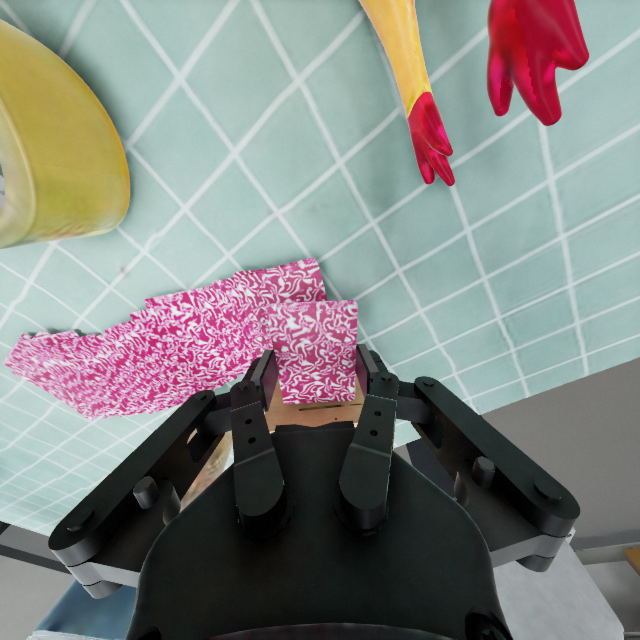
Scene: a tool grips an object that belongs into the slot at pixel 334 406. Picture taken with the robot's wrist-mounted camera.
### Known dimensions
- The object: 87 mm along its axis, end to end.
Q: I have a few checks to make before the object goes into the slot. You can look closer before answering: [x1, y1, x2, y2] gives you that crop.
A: [240, 260, 410, 430]
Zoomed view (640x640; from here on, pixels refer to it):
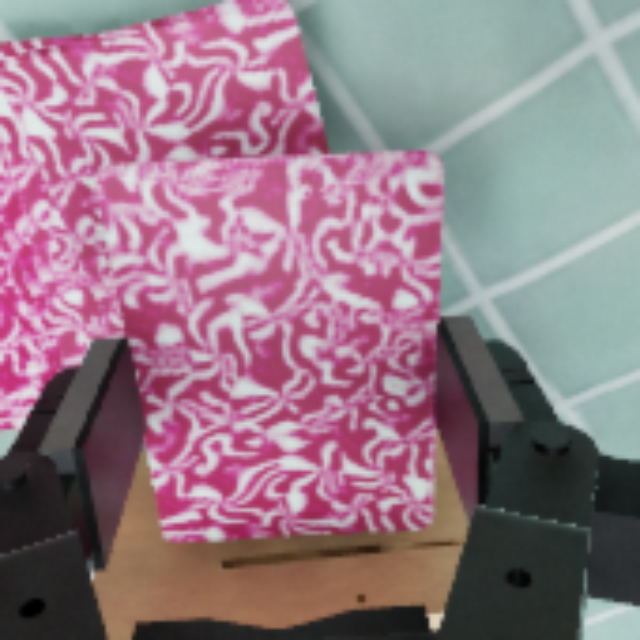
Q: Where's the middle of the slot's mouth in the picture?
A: (356, 550)
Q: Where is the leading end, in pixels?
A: (298, 536)
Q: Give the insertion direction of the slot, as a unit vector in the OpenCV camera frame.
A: [0.13, 0.87, 0.48]
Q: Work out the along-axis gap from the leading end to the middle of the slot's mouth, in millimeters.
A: 3.0
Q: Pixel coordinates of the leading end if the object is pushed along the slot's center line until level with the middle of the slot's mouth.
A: (300, 545)
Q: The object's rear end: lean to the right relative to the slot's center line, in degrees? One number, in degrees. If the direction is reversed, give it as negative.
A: +4
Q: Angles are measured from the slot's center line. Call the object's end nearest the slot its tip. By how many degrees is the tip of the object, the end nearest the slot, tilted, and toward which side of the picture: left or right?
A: 4° to the left
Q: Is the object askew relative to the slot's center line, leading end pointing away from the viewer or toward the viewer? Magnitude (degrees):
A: 0 degrees
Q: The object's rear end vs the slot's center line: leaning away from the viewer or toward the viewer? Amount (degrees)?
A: 0 degrees
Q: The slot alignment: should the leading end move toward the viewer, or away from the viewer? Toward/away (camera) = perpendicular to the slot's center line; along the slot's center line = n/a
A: Toward
